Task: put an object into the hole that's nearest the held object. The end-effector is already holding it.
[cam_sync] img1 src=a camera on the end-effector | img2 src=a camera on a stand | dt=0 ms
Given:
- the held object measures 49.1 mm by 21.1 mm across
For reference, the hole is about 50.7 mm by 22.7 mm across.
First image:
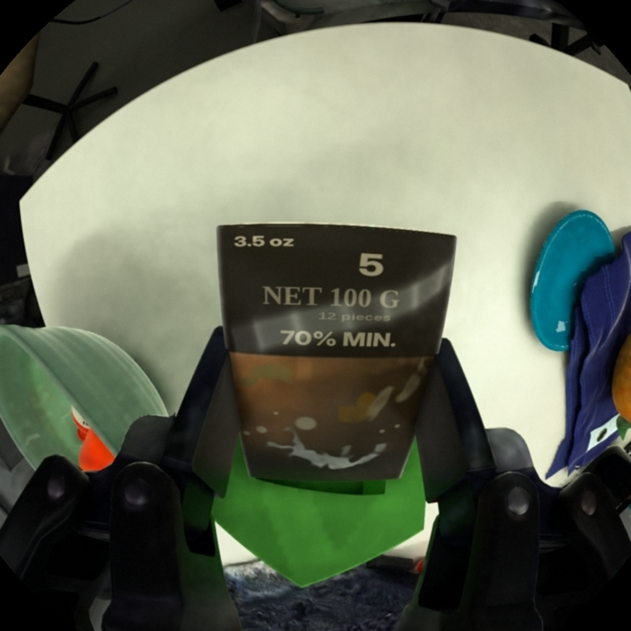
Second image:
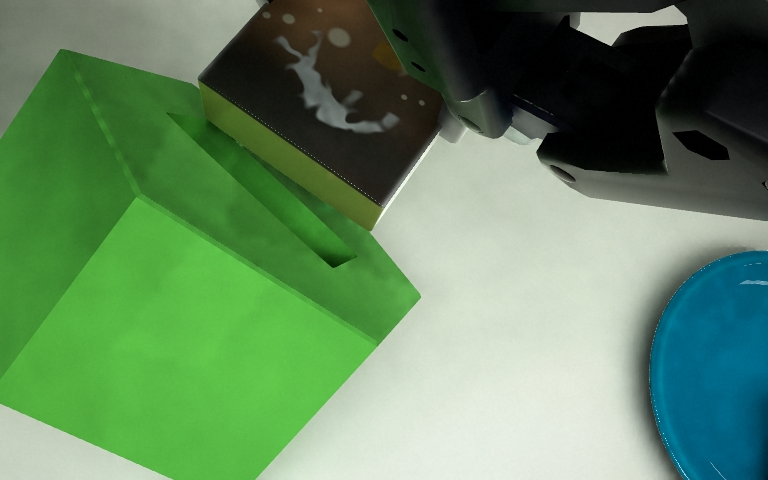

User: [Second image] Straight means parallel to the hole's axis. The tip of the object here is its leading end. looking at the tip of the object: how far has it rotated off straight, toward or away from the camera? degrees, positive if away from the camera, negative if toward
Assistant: -32°

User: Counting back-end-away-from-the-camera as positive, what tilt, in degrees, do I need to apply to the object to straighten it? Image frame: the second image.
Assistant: -32 degrees

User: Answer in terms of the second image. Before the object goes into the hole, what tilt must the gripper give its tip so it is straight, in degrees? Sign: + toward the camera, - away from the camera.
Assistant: -32°
